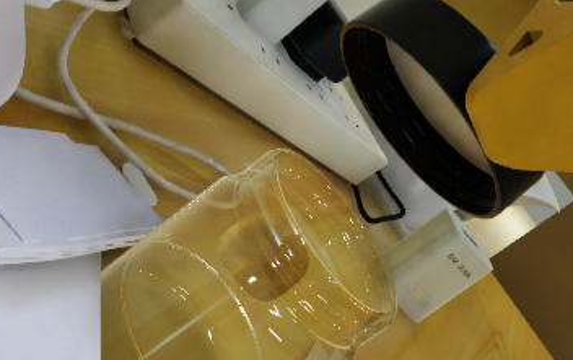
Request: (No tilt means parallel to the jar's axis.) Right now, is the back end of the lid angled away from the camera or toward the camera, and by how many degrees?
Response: Away from the camera, 24 degrees
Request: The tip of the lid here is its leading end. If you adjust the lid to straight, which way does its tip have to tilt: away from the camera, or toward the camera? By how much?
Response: Away from the camera, 24 degrees
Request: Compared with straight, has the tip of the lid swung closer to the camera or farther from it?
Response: closer
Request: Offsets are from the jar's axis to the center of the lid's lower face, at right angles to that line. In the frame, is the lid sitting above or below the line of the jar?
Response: Above
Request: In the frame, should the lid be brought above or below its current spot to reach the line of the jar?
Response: Below
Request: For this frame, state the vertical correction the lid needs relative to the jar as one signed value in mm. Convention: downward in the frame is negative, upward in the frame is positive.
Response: -8.4 mm
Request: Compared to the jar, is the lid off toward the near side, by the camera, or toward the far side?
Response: Toward the near side, 4.4 mm.
